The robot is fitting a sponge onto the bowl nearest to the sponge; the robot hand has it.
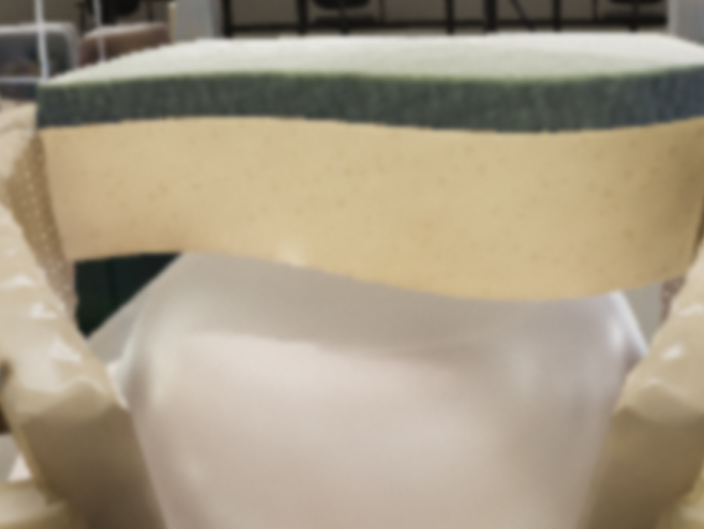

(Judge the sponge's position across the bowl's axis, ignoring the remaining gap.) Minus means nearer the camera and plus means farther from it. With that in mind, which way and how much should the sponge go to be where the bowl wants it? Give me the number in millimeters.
-9 mm

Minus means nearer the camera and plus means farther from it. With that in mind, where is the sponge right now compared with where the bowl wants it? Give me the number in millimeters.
+9 mm
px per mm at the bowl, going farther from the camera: 2.2

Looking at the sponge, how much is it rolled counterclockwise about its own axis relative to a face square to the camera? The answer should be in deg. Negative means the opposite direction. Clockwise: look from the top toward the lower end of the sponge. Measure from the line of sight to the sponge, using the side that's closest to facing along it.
-15
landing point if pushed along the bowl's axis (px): x=379, y=244
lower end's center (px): x=378, y=215
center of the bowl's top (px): x=382, y=262

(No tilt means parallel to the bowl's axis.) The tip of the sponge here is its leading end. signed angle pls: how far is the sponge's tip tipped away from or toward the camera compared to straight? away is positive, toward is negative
-3°

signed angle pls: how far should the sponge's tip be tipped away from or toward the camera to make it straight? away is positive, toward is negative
+3°
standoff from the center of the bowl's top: 6 mm
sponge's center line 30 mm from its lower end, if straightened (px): x=373, y=53
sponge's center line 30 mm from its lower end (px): x=372, y=52
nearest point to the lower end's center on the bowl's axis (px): x=381, y=232
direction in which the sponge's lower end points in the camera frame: [0.06, 0.99, 0.12]
